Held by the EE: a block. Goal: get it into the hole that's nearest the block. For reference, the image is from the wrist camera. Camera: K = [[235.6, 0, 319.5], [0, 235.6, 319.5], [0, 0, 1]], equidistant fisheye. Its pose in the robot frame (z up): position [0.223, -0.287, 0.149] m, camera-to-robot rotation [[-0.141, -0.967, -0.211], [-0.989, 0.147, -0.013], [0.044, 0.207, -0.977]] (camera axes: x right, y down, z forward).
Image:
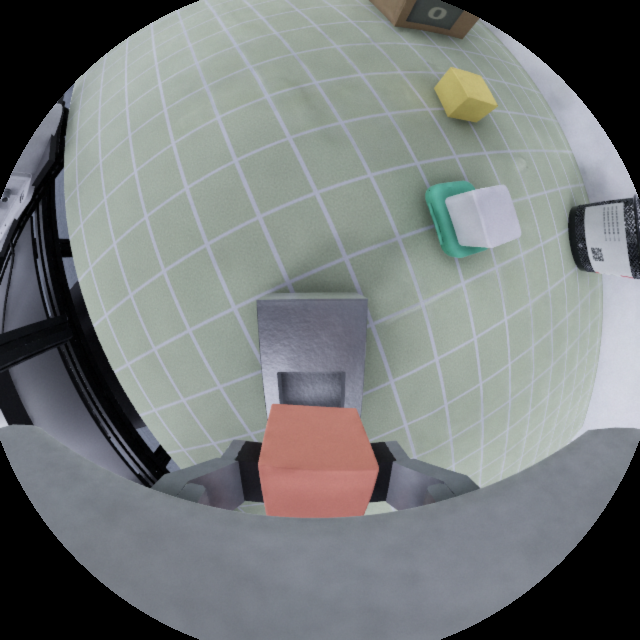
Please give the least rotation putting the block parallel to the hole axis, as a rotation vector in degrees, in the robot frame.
[0, -1, 0]
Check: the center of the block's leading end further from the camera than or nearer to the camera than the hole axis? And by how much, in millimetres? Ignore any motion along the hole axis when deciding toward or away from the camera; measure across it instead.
2.0 mm nearer
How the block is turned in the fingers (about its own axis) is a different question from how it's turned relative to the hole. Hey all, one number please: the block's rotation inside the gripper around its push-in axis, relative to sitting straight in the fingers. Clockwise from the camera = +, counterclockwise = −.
2.1°
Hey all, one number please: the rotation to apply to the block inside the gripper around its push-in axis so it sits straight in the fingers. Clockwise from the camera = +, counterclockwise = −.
-2.1°
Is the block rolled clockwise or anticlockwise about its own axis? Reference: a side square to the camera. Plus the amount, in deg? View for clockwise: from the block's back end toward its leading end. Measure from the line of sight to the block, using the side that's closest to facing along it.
3.0° clockwise
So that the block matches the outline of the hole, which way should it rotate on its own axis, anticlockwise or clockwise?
anticlockwise
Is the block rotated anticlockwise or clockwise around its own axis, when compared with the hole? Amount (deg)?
3.7° clockwise
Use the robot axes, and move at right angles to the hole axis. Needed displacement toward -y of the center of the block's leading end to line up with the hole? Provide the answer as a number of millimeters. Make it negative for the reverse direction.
0.0
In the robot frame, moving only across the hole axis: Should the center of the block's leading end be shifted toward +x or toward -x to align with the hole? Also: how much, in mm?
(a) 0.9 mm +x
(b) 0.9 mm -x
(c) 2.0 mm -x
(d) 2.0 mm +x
c
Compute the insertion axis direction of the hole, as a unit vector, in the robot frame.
[0.00, 0.00, -1.00]
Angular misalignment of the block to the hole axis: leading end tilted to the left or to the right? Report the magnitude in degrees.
0.5° right
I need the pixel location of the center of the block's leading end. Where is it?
(312, 439)
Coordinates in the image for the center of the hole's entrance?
(312, 401)
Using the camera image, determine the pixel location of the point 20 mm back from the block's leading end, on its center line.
(313, 472)
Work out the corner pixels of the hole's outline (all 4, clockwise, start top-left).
(276, 371), (345, 370), (343, 426), (281, 427)
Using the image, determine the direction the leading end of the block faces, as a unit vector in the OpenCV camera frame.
[-0.03, -0.20, 0.98]
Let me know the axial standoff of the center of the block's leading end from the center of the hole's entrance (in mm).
35.2
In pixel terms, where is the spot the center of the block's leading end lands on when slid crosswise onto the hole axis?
(313, 442)
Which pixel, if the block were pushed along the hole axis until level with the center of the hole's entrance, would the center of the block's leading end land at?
(311, 398)
